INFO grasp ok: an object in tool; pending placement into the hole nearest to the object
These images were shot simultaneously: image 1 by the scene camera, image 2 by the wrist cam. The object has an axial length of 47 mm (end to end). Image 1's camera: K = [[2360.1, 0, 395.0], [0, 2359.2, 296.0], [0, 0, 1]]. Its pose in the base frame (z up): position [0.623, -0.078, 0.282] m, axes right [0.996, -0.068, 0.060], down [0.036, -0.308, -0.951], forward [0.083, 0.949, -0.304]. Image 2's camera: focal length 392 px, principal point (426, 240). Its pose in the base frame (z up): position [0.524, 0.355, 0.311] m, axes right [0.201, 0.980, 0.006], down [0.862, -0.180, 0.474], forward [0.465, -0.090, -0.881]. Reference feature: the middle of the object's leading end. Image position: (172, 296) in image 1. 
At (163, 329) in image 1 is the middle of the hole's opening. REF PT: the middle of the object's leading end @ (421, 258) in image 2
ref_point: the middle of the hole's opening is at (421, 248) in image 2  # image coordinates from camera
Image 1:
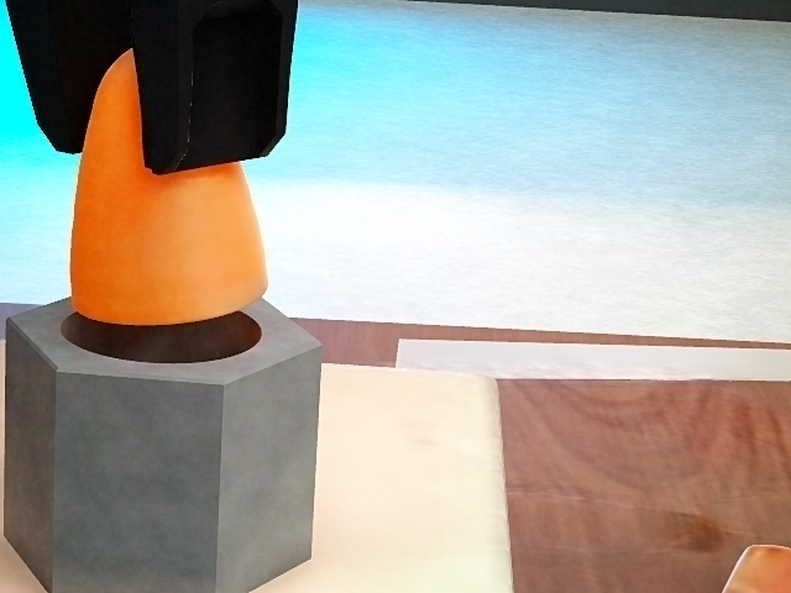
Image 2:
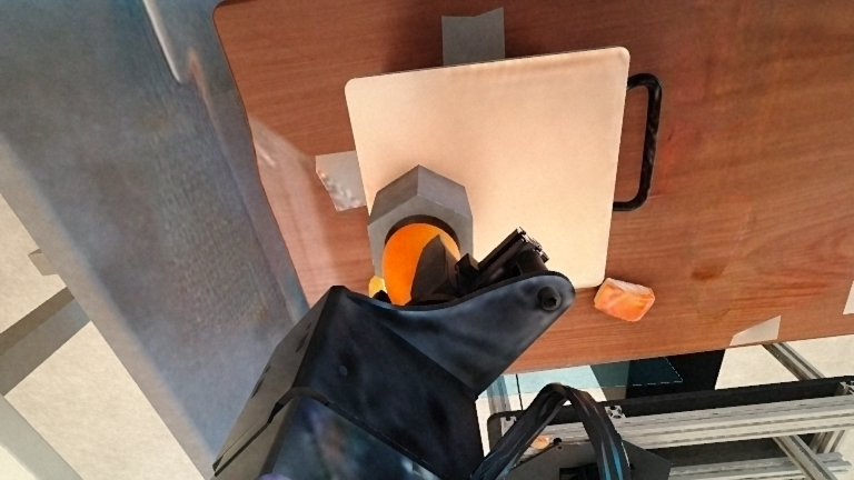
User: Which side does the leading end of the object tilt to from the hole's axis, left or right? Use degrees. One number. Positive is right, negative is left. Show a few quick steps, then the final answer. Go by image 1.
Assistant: Leading end at (172, 296)
20 mm back along its center line: (162, 190)
If it were straight, that would be at (176, 190)
The difference has a component of 13.8 px left
At about 5.58 px/mm, that's 13.8 / 5.58 = 2.5 mm
Its tail end leans asin(2.5 / 20) = 7° that way, so its leading end points right
Answer: 7

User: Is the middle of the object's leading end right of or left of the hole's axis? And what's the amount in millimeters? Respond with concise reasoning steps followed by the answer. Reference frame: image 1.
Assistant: Leading end at (172, 296), hole at (163, 329)
Gap along the axis ≈ 6.6 mm
Pushed straight in, it lands at (171, 330)
Its miss has a component of 7.9 px right
Scale that way ≈ 5.47 px/mm
Offset = 7.9 / 5.47 = 1.4 mm
Answer: right, 1.4 mm

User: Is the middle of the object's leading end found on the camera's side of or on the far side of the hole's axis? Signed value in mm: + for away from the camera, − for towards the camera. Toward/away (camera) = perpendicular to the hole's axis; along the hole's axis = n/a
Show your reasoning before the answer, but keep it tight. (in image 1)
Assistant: Image 1: leading end at (172, 296), hole at (163, 329)
Image 2: leading end at (421, 258), hole at (421, 248)
Let g be the gap along the axis, d the offset away from image 1's camera, and s the offset to the right in image 1
s ≈ 1.4 mm
In image 1 it looks 6.1 mm out along the axis: 0.95 g + 0.32 d = 6.1
In image 2 it looks -0.1 mm across the axis (right is positive): 0.97 d + 0.23 s = -0.1
Solving: g = 6.6 mm, d = -0.4 mm
Answer: -0.4

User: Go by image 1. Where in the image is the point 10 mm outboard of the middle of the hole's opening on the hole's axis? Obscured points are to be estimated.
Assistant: (165, 277)

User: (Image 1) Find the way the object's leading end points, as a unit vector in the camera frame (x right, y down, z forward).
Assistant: [0.06, 0.95, 0.30]

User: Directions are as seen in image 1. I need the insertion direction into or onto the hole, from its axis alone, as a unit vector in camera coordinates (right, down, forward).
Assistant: [-0.06, 0.95, 0.30]

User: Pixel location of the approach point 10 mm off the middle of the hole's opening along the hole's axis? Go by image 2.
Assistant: (421, 259)

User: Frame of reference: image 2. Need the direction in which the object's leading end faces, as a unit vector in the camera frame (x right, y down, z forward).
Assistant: [0.01, -0.36, 0.93]

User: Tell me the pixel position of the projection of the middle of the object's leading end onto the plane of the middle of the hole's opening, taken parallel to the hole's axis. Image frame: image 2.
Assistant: (421, 251)

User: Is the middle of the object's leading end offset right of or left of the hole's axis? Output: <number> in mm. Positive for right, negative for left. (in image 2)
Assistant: -0.1

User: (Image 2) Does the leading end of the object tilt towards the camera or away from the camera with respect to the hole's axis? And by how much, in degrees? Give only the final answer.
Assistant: away, 7 degrees

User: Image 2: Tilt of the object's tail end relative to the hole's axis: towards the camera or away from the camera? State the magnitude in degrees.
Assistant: towards, 7 degrees
